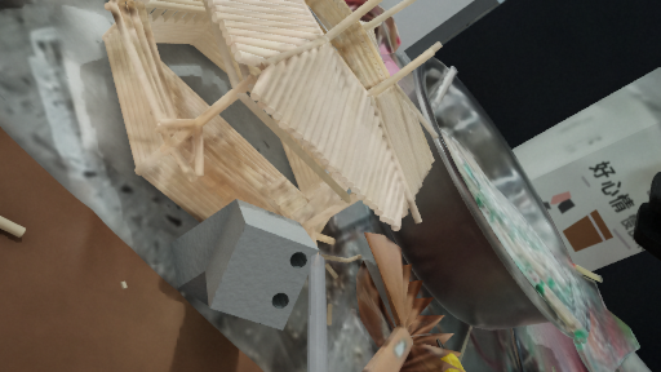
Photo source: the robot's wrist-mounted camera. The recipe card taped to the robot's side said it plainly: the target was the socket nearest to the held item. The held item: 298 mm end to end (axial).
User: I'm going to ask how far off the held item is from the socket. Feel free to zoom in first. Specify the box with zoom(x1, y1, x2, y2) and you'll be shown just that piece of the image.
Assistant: zoom(250, 210, 380, 340)
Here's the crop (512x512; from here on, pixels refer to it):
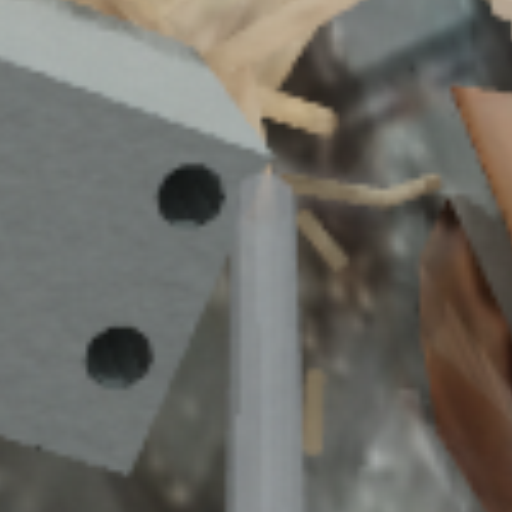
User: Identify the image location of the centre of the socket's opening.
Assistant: (190, 196)
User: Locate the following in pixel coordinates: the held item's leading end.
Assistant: (263, 198)
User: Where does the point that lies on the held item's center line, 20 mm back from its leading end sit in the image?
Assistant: (264, 311)
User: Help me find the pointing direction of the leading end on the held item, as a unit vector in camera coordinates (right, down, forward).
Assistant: [-0.03, -0.46, 0.89]
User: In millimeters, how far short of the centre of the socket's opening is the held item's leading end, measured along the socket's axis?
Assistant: 8 mm
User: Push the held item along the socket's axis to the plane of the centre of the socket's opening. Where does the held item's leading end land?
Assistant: (246, 174)
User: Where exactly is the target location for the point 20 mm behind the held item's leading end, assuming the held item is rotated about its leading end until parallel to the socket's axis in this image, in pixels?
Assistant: (308, 265)
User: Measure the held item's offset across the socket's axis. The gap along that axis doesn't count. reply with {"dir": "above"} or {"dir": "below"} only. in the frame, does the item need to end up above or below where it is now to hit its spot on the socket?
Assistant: {"dir": "below"}
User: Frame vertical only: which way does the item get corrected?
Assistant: Toward the bottom
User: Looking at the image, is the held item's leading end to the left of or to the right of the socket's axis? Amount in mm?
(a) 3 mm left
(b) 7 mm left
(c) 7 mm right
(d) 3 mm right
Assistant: c
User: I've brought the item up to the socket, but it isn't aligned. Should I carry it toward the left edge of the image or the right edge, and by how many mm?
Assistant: The left edge, 7 mm
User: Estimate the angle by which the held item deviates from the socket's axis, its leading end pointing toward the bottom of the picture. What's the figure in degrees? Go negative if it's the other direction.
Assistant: -14.6
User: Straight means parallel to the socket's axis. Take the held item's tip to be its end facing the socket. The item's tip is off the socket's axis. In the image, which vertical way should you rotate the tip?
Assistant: Down
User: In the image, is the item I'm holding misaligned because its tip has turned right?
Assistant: Yes
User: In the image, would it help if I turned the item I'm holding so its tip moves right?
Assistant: No
